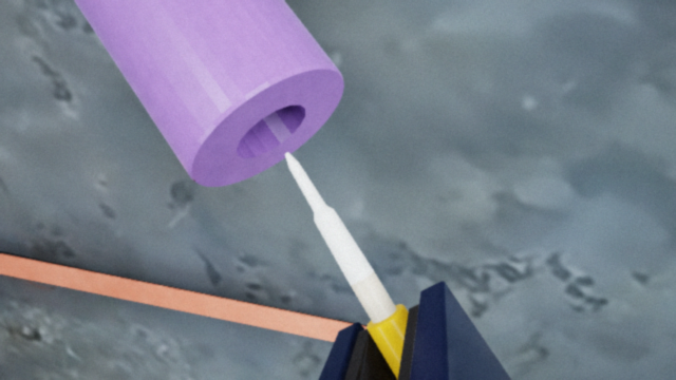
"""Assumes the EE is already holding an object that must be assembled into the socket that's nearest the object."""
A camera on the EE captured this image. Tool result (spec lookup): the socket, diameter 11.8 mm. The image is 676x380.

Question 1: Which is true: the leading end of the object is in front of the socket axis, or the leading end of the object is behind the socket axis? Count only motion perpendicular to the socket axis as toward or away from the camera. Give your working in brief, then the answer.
Leading end at [286, 153], socket at [271, 132]
Gap along the axis ≈ 5.0 mm
Pushed straight in, it lands at [266, 125]
Its miss has a component of 8.4 px toward the viewer
Scale that way ≈ 2.69 px/mm
Offset = 8.4 / 2.69 = 3.1 mm
Answer: In front
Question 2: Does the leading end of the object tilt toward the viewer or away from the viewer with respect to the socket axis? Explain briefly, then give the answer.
If it were straight, the object would be seen about 71° from end-on
It's seen about 82° from end-on
Its tail end leans 82 - 71 = 11° away from the viewer, so its leading end points toward the viewer
Answer: Toward
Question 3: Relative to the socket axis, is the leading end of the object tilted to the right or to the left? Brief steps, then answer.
Leading end at [286, 153]
20 mm back along its center line: [361, 277]
If it were straight, that would be at [372, 272]
The difference has a component of 12.0 px to the left
At about 7.51 px/mm, that's 12.0 / 7.51 = 1.6 mm
Its tail end leans asin(1.6 / 20) = 5° that way, so its leading end points to the right
Answer: Right
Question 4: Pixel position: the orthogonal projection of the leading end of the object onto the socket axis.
[290, 158]
